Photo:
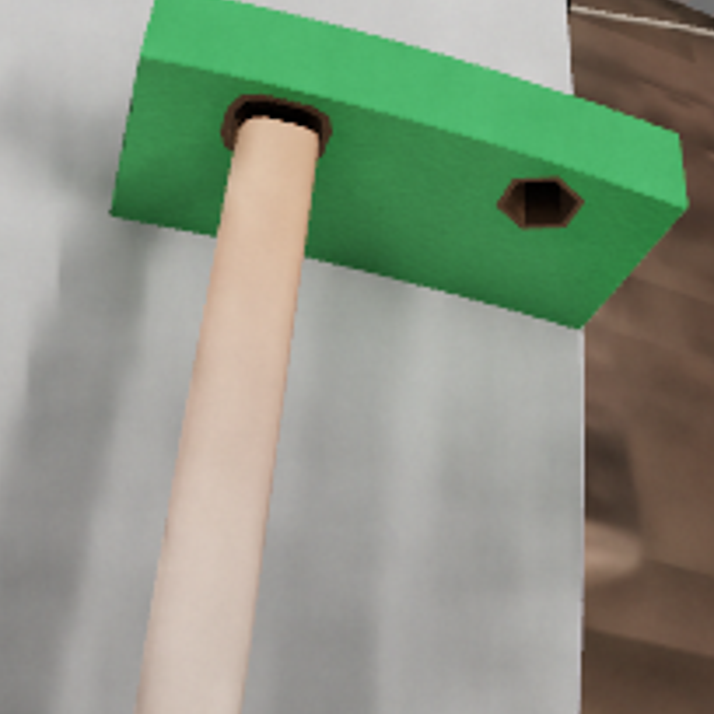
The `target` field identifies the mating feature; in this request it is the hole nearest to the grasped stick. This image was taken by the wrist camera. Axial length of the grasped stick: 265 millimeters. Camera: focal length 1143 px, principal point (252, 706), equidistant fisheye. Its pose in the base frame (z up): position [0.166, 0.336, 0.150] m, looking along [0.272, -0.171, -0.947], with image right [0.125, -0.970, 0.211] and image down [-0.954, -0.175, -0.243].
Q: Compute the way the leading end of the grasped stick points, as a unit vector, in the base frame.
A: [1.00, -0.01, -0.02]

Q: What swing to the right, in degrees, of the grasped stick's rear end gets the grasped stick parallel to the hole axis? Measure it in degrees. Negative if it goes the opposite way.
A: 1

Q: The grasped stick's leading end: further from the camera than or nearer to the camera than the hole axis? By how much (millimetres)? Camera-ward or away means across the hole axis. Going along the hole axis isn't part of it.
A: 2.8 mm nearer

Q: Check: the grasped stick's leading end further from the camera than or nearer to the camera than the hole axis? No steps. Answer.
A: nearer

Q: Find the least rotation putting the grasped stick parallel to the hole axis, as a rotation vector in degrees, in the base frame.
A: [0, -1, 1]

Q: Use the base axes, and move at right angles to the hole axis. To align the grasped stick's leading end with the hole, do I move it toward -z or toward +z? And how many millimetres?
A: 2.9 mm -z
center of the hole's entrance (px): (275, 131)
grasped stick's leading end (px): (276, 145)
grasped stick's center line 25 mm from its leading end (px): (258, 255)
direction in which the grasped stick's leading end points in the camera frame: [0.12, -0.95, 0.29]
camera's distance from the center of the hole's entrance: 20.3 cm

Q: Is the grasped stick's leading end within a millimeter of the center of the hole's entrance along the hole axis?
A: no
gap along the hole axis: 6.0 mm
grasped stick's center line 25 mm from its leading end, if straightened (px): (259, 258)
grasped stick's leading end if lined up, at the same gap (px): (272, 155)
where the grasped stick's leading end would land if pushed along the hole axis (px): (280, 120)
